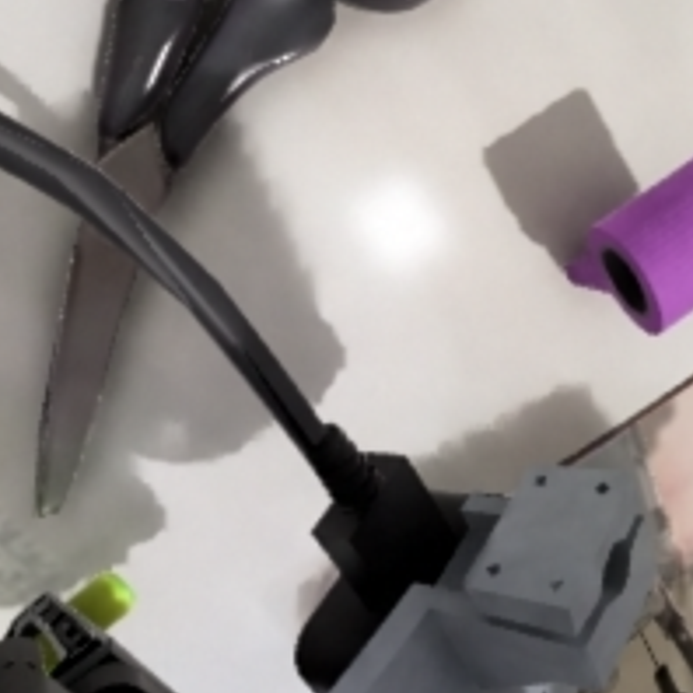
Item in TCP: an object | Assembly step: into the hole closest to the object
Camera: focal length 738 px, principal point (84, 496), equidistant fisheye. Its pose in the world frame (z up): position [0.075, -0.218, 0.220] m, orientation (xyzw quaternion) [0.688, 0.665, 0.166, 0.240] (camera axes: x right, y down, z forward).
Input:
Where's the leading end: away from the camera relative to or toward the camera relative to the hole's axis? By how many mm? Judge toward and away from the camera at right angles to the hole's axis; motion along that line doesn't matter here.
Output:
Hard to tell from this view: somewhere between 0.0 mm and 11.0 mm away. I'd look again from closer, or from another side.
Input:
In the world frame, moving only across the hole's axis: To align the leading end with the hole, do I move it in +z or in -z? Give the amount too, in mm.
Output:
+z, 5.1 mm
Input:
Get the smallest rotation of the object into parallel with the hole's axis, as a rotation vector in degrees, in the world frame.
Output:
[11, 8, -2]
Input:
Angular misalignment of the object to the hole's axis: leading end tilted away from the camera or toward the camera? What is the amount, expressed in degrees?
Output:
away, 11 degrees
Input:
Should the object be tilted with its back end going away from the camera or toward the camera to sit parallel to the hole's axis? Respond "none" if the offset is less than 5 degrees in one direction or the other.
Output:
away
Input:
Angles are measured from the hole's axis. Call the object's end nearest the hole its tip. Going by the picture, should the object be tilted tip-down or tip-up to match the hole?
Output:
tip-down
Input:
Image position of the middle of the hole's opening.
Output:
(624, 281)
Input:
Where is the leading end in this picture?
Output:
(126, 583)
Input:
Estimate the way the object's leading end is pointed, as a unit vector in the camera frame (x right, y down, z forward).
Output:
[0.73, -0.64, -0.22]
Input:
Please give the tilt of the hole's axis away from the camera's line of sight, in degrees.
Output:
70 degrees
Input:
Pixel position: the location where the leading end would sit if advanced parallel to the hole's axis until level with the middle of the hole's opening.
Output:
(614, 276)
